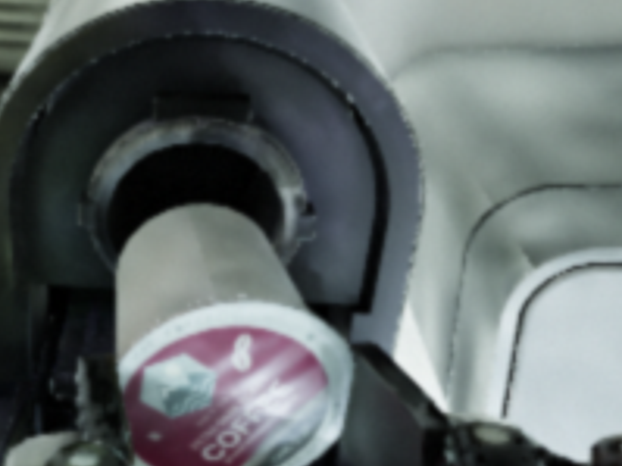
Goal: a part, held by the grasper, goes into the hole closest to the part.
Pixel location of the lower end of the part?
[194, 269]
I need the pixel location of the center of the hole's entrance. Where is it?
[195, 222]
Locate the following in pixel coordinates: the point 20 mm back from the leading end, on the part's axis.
[208, 323]
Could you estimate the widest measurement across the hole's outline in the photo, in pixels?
176
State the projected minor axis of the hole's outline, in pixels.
151
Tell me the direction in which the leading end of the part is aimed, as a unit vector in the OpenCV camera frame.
[-0.08, -0.50, 0.86]
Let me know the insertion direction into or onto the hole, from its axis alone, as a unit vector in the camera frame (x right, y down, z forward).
[0.09, -0.46, 0.89]
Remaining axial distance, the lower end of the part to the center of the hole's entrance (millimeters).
22.7 mm
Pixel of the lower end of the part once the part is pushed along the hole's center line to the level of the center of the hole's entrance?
[194, 222]
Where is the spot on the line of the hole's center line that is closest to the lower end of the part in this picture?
[194, 269]
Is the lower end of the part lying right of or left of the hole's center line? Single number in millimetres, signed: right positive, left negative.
-0.2
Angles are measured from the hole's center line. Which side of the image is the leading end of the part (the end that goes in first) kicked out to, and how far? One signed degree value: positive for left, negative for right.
9°
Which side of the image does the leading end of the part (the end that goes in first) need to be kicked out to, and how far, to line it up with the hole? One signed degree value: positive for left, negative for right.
-9°
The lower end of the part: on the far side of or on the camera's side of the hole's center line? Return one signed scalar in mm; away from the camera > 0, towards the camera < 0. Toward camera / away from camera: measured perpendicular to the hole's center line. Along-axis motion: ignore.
-0.1
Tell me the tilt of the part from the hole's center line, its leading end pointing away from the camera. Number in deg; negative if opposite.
-3
